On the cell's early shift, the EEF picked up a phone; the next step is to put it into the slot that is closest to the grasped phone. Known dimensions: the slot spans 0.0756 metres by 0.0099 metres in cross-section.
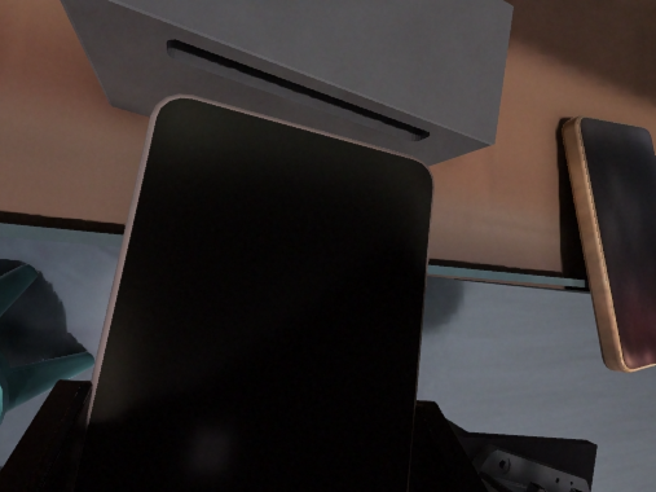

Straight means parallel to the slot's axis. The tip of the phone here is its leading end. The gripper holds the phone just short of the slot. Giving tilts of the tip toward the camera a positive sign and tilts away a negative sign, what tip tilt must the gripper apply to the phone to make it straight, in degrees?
+5°
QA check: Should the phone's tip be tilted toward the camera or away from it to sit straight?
The tip should be tilted 5° toward the camera.
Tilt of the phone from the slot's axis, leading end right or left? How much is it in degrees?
left, 1°
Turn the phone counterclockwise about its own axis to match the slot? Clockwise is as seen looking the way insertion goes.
no
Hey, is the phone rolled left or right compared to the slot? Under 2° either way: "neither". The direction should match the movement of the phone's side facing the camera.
left
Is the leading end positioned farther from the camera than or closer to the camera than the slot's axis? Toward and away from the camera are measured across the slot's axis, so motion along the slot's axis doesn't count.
closer
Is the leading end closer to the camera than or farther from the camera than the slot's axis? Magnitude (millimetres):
closer, 4.1 mm
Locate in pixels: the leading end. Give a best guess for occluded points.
[309, 132]
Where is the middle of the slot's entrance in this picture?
[312, 99]
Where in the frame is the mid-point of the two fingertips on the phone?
[261, 393]
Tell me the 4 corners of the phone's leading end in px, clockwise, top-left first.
[172, 85], [429, 157], [413, 167], [175, 103]
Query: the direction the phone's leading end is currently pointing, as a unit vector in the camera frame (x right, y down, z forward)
[0.13, -0.98, 0.16]
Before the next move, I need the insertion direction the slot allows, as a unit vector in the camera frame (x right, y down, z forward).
[0.16, -0.98, 0.07]
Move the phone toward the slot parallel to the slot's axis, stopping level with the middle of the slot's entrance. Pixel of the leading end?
[316, 92]
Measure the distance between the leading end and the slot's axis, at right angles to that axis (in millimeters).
4.2 mm
